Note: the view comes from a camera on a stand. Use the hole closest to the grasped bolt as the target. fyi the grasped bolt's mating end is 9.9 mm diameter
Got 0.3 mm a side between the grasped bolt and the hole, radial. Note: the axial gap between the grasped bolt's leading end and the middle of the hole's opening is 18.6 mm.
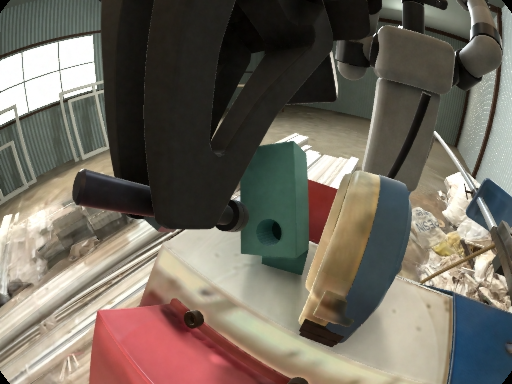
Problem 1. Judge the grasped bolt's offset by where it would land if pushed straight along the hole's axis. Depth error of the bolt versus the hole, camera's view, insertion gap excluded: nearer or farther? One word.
farther

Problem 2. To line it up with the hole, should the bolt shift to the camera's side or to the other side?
the camera's side

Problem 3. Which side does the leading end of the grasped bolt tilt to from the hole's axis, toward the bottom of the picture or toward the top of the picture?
Down

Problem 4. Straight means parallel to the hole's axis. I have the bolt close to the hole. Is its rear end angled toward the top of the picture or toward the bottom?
Top

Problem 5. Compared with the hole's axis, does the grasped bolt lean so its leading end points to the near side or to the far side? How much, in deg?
Far side, 1°

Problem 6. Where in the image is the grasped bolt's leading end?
[235, 216]

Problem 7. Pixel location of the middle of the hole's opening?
[268, 232]

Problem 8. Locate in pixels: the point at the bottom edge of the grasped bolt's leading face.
[236, 232]

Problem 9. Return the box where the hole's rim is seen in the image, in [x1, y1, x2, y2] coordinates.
[256, 218, 281, 246]

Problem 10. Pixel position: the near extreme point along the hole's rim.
[281, 231]

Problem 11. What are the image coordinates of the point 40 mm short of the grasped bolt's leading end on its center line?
[118, 195]

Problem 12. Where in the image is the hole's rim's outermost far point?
[256, 233]

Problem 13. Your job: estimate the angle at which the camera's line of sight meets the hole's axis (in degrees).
24°

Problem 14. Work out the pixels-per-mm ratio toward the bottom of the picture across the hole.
2.6

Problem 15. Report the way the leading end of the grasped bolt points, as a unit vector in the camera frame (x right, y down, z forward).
[0.43, 0.18, 0.88]

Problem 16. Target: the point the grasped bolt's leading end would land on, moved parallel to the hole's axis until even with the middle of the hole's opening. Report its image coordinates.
[260, 215]
